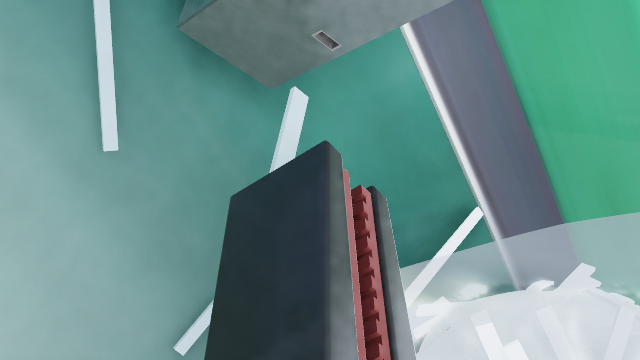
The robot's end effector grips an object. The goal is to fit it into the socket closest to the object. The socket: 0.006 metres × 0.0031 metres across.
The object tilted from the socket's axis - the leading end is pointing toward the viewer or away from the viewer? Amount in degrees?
away, 11 degrees
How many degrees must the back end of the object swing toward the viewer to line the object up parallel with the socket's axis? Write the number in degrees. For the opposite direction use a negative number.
-11
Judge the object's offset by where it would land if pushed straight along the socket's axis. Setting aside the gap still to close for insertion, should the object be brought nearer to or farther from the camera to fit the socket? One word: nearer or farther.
farther
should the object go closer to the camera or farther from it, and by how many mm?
farther from the camera, 6.9 mm
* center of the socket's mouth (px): [326, 40]
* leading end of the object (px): [299, 93]
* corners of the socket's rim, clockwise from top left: [313, 36], [322, 31], [339, 45], [331, 49]
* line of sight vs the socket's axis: 54 degrees
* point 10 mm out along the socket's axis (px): [318, 73]
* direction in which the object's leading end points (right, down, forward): [0.16, -0.79, 0.59]
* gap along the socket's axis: 20.9 mm
